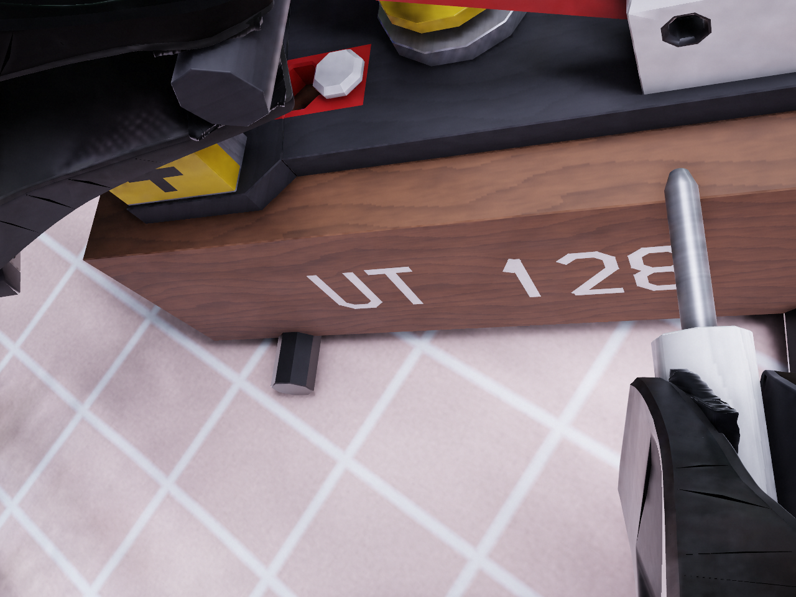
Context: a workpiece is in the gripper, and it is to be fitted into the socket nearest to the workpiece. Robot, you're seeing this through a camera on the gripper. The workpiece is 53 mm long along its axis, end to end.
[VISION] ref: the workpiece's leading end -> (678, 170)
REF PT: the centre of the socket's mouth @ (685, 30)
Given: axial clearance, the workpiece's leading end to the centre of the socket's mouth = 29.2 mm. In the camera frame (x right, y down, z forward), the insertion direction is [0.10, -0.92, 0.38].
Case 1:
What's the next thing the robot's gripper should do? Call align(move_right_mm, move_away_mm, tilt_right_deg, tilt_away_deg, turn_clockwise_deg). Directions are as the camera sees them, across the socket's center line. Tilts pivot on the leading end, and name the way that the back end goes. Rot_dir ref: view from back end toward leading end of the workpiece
align(2.0, 2.7, -5, -10, 0)
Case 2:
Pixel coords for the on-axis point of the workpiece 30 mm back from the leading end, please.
(703, 361)
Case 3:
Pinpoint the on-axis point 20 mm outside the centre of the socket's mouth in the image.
(690, 129)
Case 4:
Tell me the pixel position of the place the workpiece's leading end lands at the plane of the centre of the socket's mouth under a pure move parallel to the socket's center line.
(672, 21)
